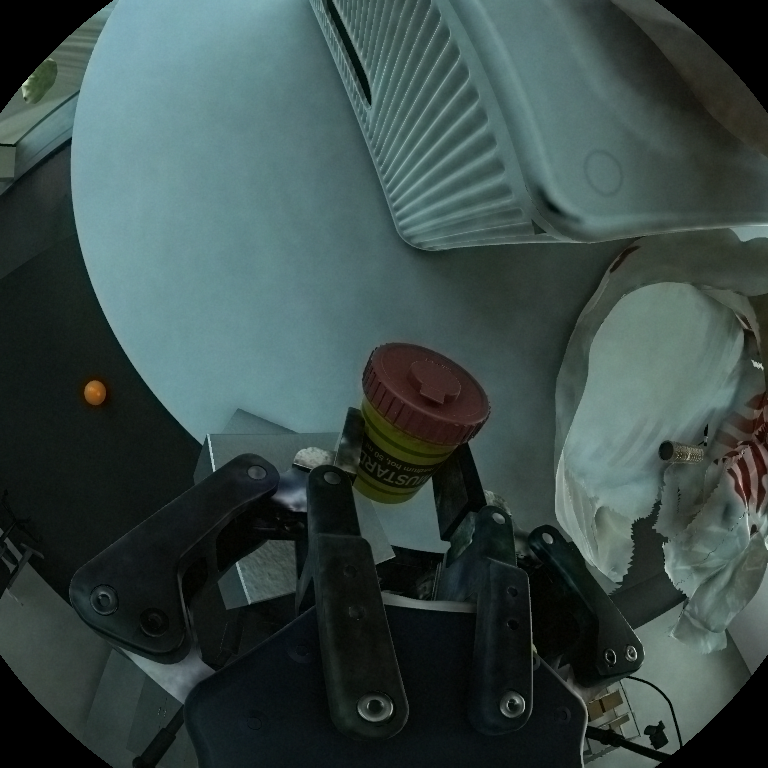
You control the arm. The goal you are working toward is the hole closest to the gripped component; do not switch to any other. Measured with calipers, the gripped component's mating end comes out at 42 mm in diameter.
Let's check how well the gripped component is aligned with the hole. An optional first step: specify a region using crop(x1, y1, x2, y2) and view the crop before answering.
crop(130, 320, 510, 700)
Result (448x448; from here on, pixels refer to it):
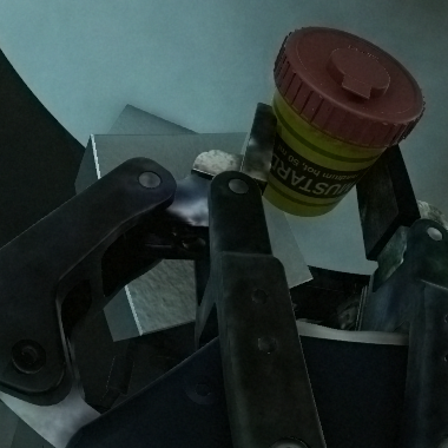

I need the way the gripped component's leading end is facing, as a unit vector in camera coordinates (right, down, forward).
[-0.35, 0.78, 0.52]

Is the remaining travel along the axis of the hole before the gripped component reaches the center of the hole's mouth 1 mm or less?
no

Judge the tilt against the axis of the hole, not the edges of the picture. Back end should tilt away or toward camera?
away

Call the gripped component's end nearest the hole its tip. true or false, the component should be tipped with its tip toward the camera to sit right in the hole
true

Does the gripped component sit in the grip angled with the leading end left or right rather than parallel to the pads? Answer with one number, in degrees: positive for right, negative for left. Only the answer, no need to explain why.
-1

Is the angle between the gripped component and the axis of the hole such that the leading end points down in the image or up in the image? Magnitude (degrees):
15° down

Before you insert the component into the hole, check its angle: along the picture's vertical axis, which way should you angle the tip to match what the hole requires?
Up

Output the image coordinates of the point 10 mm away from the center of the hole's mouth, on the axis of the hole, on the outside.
[241, 218]

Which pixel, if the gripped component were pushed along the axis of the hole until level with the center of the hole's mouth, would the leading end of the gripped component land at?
[250, 213]

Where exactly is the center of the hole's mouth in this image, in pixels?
[230, 226]

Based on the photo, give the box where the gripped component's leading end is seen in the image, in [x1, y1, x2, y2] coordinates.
[250, 142, 340, 218]

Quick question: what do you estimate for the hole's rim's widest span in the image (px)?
106

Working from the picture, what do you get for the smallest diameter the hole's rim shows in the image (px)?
86

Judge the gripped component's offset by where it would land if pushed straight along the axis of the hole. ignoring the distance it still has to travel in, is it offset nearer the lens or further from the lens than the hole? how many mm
further from the lens, 13.5 mm

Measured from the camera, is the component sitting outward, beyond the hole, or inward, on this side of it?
Outward

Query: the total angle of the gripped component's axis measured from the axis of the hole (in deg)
16
